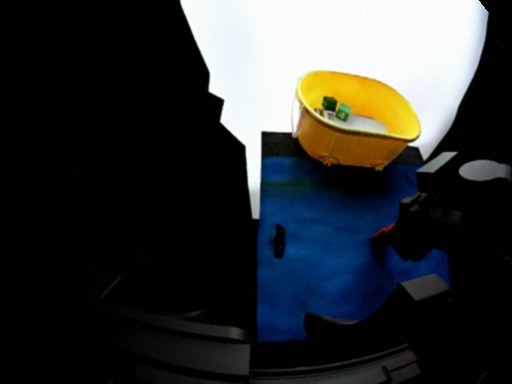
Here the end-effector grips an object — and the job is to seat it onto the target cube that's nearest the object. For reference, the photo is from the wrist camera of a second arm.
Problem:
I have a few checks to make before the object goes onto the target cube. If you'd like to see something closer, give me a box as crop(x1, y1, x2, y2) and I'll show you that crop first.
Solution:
crop(320, 190, 420, 290)
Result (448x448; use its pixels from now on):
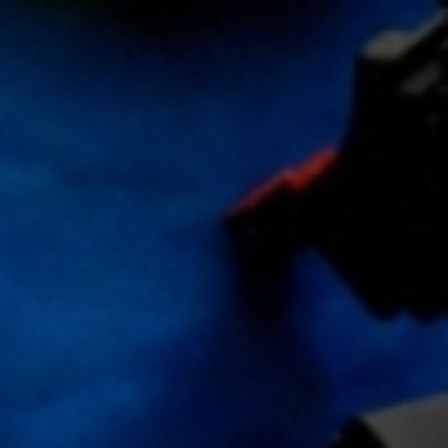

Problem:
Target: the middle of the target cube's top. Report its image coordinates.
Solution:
[289, 213]

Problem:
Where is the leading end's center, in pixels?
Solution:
[292, 214]

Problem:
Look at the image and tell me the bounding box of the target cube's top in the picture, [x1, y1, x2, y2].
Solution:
[251, 168, 325, 259]

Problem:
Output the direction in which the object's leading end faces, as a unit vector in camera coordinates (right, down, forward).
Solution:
[0.05, 0.49, 0.87]

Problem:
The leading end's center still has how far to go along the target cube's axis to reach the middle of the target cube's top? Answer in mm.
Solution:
Hard to tell at this size: about 0 to 14 mm. A closer look would help.

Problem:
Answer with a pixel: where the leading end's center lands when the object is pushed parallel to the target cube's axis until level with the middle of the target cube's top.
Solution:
[286, 217]

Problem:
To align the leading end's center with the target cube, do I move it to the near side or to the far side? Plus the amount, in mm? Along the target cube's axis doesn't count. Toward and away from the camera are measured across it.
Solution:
Can't tell exactly from this view: somewhere between 4.0 mm to the near side and 8.0 mm to the far side. A closer look or another angle would help.
